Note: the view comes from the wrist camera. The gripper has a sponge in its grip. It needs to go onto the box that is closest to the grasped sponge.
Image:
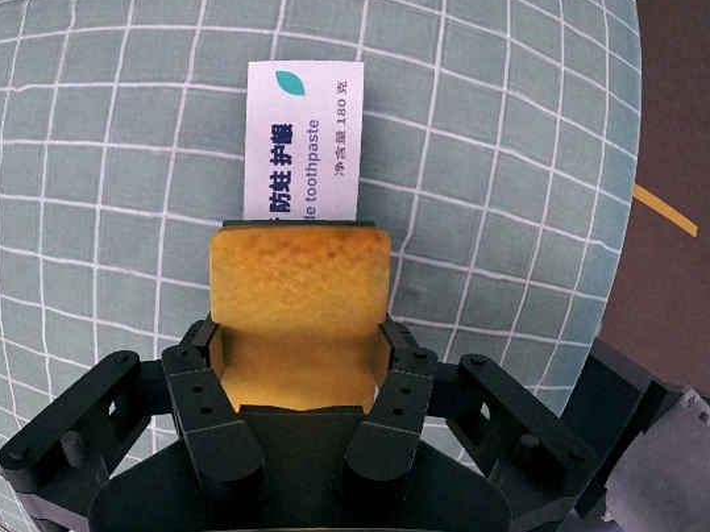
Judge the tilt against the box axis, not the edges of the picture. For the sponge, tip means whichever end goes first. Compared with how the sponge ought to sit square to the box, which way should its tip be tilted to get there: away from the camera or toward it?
Away from the camera
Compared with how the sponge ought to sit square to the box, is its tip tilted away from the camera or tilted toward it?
Toward it
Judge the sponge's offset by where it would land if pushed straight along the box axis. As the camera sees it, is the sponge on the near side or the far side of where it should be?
the far side
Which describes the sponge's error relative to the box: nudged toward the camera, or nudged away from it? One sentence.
It's nudged away from the camera.
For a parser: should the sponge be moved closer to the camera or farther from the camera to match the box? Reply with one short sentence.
It should be moved closer to the camera.
